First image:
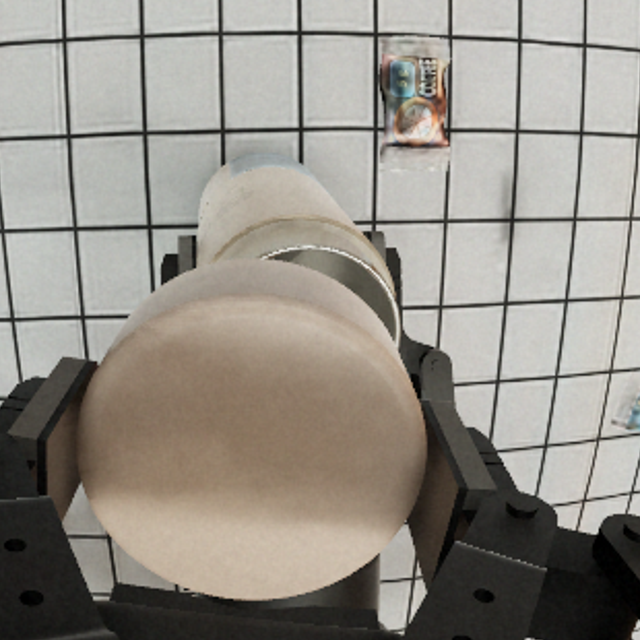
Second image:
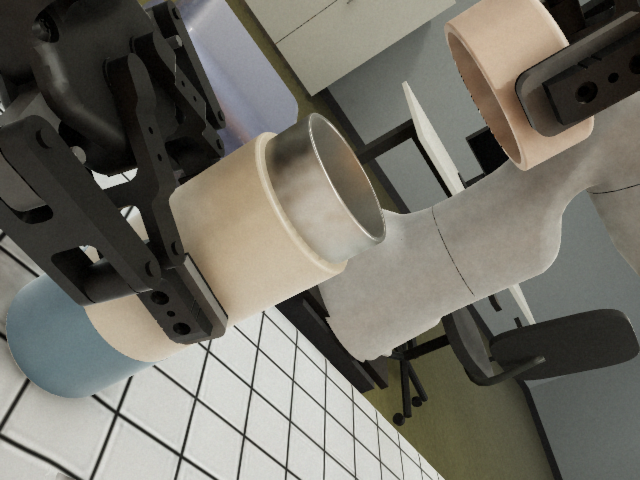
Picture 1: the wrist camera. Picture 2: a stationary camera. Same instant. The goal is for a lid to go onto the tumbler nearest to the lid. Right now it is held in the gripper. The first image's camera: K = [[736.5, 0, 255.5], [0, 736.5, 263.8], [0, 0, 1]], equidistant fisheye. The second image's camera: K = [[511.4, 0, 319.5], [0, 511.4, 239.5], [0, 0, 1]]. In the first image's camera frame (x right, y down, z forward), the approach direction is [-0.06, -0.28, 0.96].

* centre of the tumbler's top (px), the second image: (350, 176)
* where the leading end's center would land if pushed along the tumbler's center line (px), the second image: (359, 169)
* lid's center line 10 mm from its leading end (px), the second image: (507, 85)
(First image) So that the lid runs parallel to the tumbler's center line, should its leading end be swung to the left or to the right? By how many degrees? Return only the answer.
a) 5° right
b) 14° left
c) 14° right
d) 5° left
d
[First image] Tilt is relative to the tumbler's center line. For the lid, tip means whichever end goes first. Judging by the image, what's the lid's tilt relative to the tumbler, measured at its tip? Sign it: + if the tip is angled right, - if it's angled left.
5°
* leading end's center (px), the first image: (253, 406)
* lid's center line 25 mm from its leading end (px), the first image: (249, 466)
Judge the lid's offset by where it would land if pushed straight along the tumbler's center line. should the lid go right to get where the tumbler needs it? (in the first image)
yes
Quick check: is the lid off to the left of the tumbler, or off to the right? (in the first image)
It's off to the left.
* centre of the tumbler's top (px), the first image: (305, 339)
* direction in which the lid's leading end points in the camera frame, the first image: [0.03, -0.25, 0.97]
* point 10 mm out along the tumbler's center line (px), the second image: (372, 163)
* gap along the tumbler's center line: 55.8 mm
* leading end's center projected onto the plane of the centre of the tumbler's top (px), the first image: (241, 314)
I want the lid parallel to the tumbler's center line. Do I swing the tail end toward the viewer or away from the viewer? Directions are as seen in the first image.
away
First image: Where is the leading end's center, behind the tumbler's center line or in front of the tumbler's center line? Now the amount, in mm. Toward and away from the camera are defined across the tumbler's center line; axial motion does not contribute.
in front, 11.8 mm
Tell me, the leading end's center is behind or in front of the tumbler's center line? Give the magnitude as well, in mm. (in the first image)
in front, 11.8 mm
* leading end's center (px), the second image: (483, 99)
